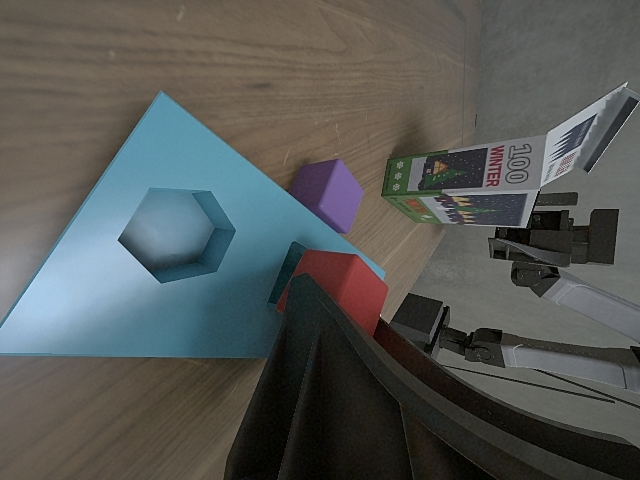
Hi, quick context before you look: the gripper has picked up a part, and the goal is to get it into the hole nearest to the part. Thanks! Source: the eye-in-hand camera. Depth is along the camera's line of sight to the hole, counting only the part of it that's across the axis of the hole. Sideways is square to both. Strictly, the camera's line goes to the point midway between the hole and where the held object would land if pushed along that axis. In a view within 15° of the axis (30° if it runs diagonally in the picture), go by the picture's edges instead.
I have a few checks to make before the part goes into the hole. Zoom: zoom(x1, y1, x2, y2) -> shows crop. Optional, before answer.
zoom(210, 180, 390, 360)
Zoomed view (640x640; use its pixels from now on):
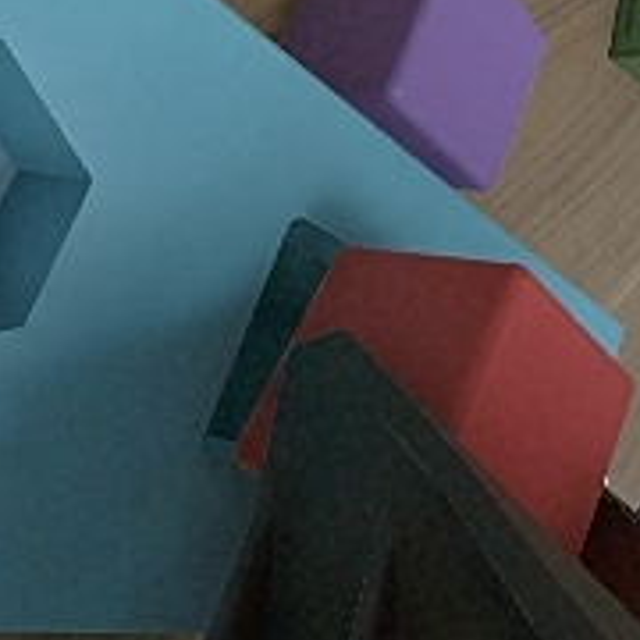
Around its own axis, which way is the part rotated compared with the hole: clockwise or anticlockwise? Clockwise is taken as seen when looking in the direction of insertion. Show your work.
Across its leading end, its midline runs from (307, 498) to (404, 296)
Matched to the hole, that would run from (320, 503) to (393, 288)
So it's rolled about 9° clockwise
So: clockwise
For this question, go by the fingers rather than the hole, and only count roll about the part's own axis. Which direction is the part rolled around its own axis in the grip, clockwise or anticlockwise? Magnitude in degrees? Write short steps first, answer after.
Across its leading end, its midline runs from (307, 498) to (404, 296)
Square in the fingers, that would run from (319, 503) to (394, 289)
So it's rolled about 9° clockwise
So: 9° clockwise
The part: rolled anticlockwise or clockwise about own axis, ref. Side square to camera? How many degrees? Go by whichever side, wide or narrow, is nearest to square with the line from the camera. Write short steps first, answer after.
Across its leading end, its midline runs from (307, 498) to (404, 296)
Square to the camera, that would run from (323, 504) to (391, 287)
So it's rolled about 12° clockwise
So: 12° clockwise
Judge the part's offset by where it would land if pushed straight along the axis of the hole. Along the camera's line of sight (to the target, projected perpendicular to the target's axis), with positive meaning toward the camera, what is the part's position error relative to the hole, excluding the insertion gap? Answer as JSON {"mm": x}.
{"mm": -5.5}
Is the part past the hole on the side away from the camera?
Yes
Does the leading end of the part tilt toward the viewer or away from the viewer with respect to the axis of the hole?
away
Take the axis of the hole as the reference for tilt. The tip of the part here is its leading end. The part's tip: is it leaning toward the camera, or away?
away
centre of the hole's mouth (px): (328, 362)
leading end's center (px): (358, 392)
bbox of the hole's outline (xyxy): [196, 212, 428, 492]
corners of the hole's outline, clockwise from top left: (293, 212), (428, 292), (358, 492), (196, 454)
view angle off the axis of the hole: 46°
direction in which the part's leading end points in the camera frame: [-0.69, -0.04, 0.72]
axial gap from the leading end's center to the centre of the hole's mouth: 4.5 mm
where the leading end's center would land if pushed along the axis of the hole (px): (341, 386)
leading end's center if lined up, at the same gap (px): (345, 367)
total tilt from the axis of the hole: 6°
